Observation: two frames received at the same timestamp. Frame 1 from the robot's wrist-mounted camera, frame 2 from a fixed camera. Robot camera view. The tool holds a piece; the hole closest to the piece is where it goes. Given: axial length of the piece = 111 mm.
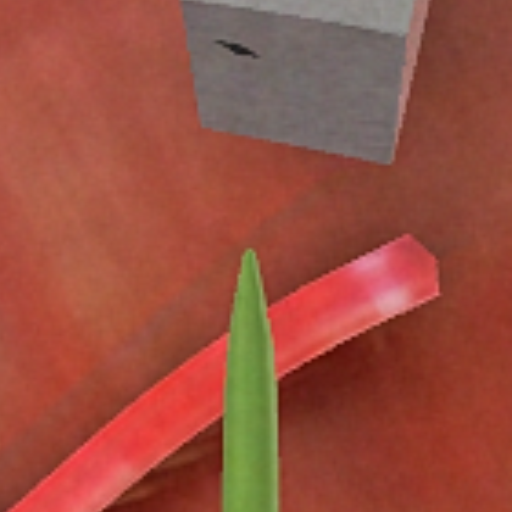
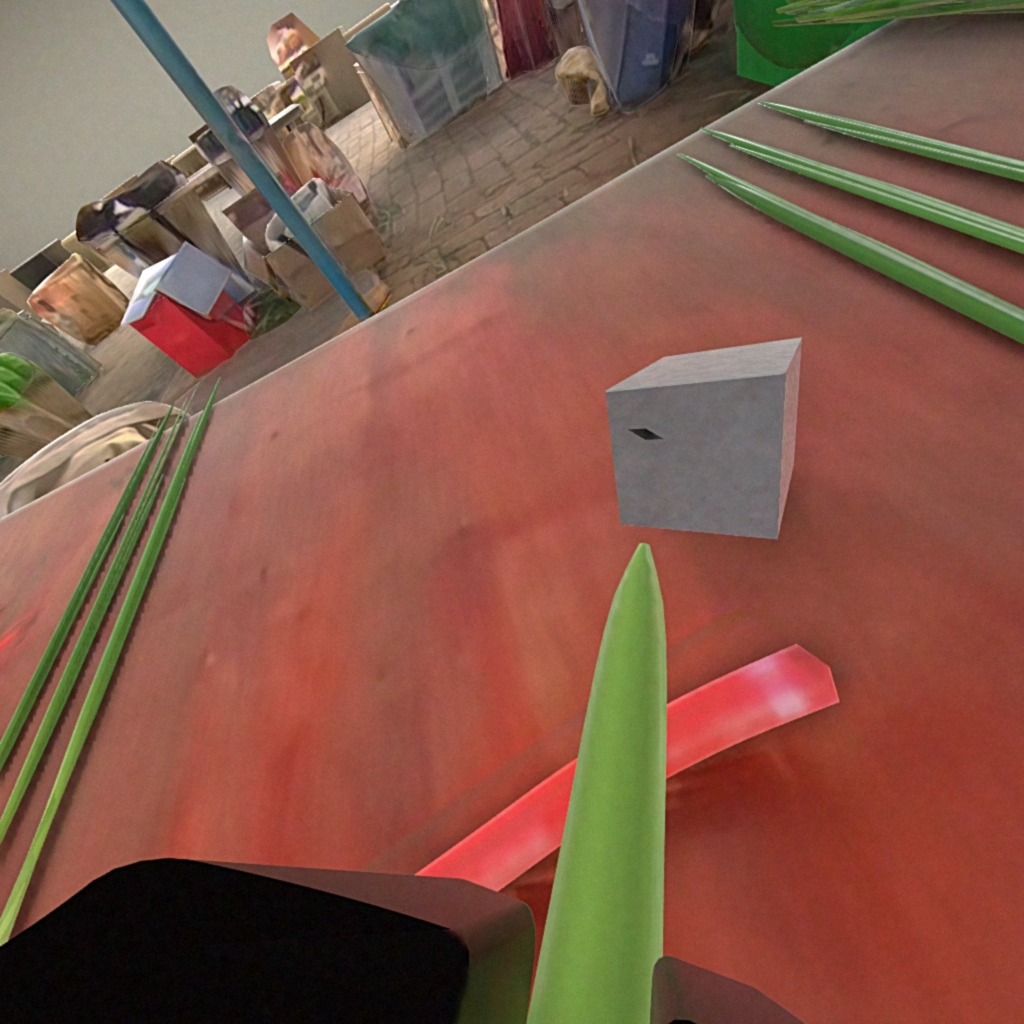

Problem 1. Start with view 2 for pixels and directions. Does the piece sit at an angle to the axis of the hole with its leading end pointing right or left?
Left
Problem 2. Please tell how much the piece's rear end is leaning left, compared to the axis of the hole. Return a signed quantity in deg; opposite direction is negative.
-15
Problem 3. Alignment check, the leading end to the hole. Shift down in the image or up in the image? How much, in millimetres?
6.1 mm up
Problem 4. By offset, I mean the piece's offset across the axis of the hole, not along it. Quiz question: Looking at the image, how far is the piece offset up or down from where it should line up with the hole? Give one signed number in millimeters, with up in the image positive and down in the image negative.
-6.1 mm
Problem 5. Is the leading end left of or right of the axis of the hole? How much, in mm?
9.5 mm right
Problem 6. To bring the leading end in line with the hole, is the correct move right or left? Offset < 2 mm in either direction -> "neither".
Left
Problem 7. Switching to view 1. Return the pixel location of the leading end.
(249,249)
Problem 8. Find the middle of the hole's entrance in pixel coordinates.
(238,49)
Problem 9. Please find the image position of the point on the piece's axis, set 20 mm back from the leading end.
(250,396)
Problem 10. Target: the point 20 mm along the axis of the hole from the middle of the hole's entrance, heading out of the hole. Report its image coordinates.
(197,165)
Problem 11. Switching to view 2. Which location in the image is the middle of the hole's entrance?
(645,434)
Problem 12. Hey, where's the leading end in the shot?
(644,543)
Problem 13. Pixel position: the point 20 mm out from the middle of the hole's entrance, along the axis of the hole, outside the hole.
(603,473)
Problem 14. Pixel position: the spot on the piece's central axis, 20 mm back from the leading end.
(633,645)
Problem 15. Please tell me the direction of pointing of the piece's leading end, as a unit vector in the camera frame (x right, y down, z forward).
[0.32, -0.47, 0.83]
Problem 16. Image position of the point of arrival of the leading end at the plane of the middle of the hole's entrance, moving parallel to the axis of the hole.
(690,475)
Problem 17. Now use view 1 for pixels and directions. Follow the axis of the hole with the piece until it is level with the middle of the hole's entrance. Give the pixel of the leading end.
(296,96)
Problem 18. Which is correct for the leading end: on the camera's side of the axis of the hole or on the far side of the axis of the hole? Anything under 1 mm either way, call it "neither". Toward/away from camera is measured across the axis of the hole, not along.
Far side
